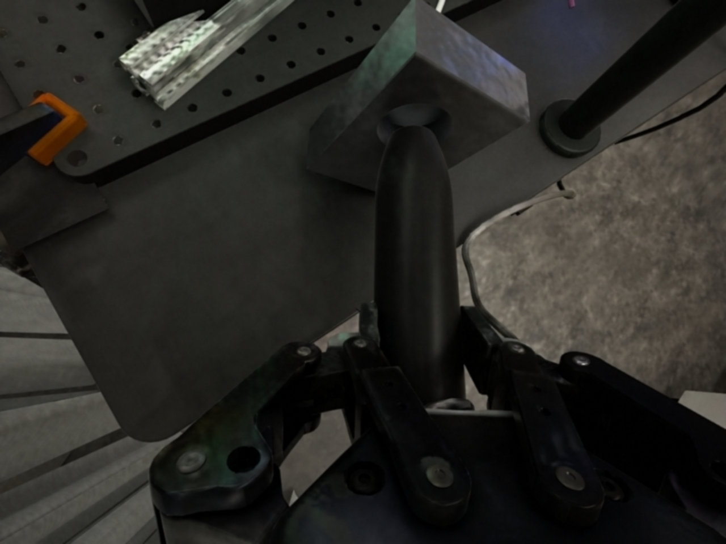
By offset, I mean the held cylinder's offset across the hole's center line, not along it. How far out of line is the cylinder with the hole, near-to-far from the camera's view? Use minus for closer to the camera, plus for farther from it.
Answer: +6.5 mm

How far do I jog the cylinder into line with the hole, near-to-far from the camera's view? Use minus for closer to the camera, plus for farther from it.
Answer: -6.5 mm

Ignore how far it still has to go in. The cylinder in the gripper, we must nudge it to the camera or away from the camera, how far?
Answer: To the camera, 6.5 mm.

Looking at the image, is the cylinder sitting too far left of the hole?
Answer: Yes

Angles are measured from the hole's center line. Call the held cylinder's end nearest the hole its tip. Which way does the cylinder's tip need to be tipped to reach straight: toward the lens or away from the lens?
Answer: Toward the lens, by 3°.
